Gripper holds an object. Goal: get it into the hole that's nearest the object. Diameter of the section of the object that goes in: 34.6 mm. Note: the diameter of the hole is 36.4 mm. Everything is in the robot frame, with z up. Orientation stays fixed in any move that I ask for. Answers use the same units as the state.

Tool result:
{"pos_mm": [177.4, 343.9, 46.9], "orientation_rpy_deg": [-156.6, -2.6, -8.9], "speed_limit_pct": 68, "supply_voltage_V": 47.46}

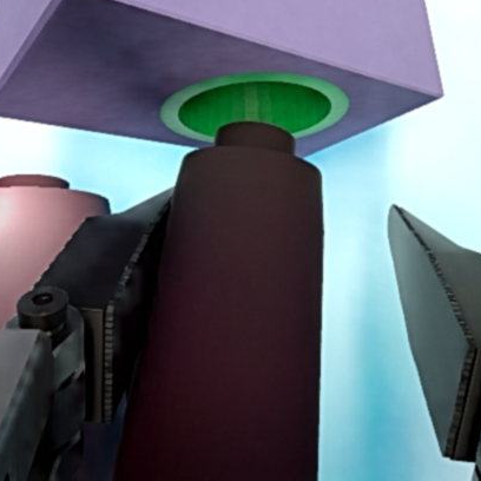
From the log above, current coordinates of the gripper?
[177.4, 343.9, 46.9]

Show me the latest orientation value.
[-156.6, -2.6, -8.9]
